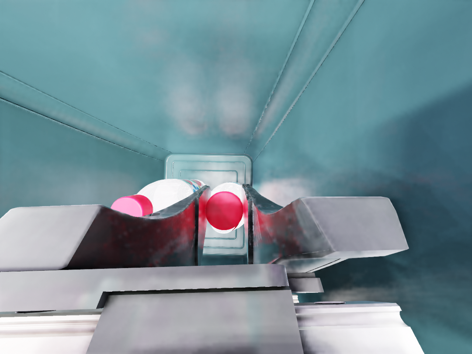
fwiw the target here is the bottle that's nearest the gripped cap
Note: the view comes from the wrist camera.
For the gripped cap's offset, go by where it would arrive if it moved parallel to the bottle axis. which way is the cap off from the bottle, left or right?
right

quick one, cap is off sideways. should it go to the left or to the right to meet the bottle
to the left

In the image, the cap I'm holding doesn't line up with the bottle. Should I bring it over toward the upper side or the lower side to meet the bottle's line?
lower

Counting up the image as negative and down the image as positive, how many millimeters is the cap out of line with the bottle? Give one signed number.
-10.7 mm

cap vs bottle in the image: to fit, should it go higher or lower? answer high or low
low
